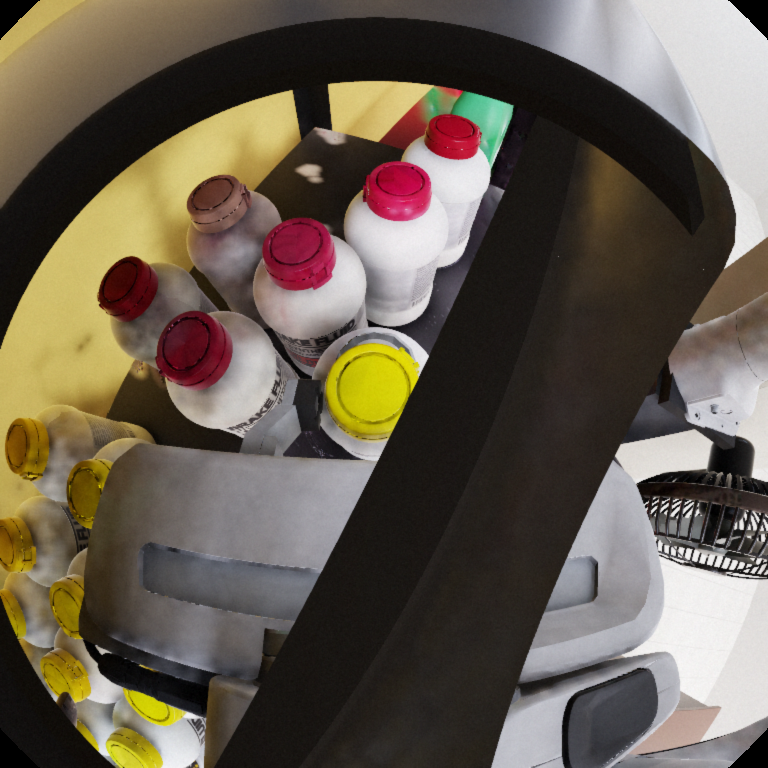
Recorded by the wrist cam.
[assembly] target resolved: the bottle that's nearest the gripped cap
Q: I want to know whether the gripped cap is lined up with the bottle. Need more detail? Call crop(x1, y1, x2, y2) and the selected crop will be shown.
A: crop(250, 290, 460, 500)
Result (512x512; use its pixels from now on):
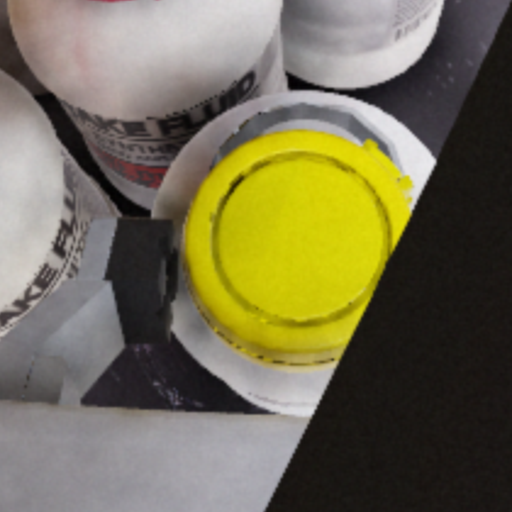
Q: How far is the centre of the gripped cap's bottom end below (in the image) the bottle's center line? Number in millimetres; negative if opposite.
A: 13
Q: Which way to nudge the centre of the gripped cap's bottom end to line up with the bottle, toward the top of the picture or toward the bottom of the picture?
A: up
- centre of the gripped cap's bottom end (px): (304, 254)
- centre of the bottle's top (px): (305, 192)
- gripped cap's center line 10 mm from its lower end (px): (304, 242)
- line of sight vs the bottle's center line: 16.8°
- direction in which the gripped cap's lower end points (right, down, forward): [-0.03, 0.24, 0.97]
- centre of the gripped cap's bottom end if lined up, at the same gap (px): (304, 189)
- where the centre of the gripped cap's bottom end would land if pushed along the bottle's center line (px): (304, 256)
